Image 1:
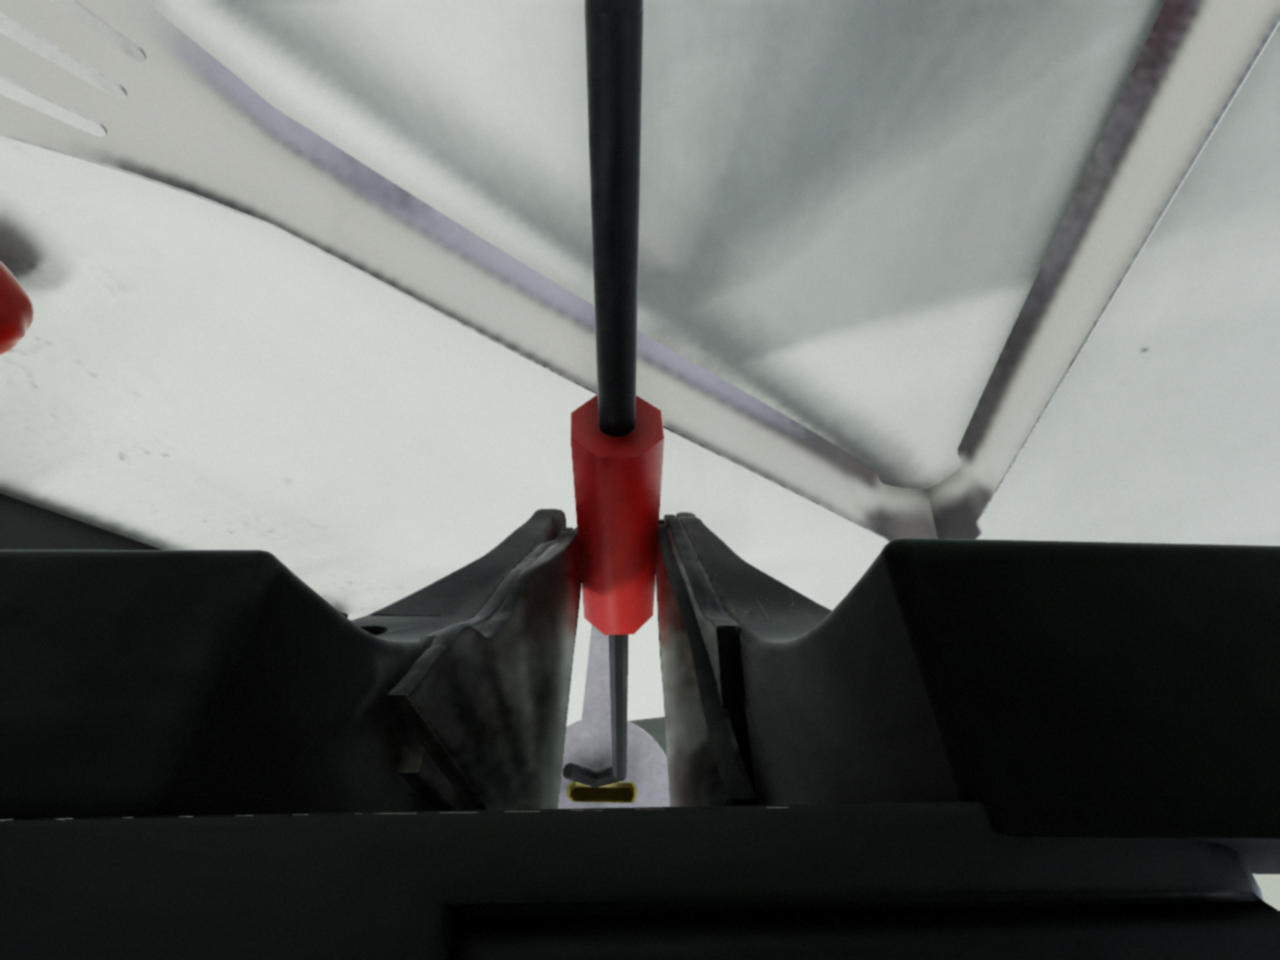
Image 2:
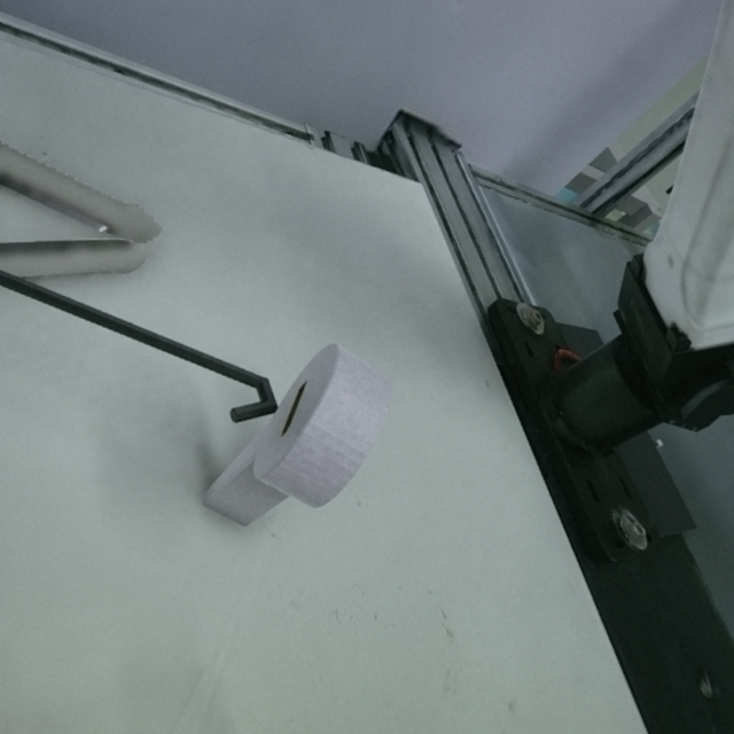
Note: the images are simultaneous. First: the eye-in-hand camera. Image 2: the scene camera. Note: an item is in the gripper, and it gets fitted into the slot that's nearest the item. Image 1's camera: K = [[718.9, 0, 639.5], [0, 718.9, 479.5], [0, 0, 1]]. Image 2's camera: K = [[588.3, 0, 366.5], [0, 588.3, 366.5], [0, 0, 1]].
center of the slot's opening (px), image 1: [601, 792]
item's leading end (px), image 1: [596, 782]
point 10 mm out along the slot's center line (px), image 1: [602, 787]
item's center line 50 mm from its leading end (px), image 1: [592, 722]
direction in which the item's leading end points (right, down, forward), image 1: [-0.02, 0.66, 0.75]
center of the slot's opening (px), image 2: [294, 408]
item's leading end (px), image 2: [277, 409]
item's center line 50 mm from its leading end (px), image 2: [128, 349]
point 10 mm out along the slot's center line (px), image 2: [268, 392]
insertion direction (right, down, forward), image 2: [0.81, 0.52, 0.28]
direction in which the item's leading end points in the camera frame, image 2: [0.90, 0.39, 0.19]
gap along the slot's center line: 4.4 mm
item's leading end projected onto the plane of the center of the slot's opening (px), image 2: [289, 415]
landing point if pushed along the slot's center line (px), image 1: [596, 784]

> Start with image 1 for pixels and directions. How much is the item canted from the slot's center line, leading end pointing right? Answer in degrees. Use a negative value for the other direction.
2.5

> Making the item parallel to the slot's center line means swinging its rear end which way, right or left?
right

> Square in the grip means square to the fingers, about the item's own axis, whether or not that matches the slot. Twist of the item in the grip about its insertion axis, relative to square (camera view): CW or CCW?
CCW

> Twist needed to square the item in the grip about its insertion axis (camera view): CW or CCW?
CW

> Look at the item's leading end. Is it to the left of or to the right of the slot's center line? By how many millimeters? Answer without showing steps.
left, 1.9 mm

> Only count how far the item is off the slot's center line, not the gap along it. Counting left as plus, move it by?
-1.9 mm

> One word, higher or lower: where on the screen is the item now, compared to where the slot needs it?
higher

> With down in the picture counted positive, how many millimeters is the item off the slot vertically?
-2.5 mm

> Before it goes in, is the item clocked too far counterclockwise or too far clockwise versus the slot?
counterclockwise

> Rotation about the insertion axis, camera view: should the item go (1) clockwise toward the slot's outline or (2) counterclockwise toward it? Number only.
1

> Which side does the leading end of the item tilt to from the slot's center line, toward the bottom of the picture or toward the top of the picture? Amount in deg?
down, 10.3°

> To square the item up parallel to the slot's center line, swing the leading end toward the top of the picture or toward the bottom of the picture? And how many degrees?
up, 10.3°

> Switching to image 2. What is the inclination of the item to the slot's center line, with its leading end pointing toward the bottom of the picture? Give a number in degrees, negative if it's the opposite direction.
-8.4

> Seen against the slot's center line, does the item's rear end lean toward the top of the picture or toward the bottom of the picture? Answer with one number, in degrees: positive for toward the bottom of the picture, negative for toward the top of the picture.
8.4
